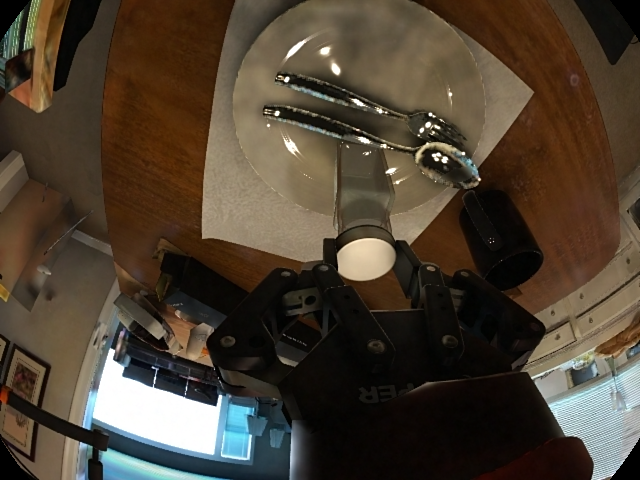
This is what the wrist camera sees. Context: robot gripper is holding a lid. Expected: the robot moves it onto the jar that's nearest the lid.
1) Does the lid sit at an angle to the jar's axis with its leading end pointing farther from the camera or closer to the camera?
farther
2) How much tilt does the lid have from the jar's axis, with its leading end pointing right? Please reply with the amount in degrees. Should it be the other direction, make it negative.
-5
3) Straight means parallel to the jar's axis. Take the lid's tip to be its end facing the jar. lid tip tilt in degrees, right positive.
-5
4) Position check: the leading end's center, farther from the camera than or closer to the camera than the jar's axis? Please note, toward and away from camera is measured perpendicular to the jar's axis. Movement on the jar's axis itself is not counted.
farther
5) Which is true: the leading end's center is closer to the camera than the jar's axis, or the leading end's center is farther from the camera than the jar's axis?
farther
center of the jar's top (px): [365, 235]
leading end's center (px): [363, 249]
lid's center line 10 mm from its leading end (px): [365, 260]
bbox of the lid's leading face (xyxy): [331, 223, 395, 270]
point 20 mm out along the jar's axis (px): [366, 258]
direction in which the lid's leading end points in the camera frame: [-0.01, -0.68, 0.73]
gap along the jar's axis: 9 mm
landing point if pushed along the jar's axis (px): [362, 239]
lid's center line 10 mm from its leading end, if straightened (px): [364, 261]
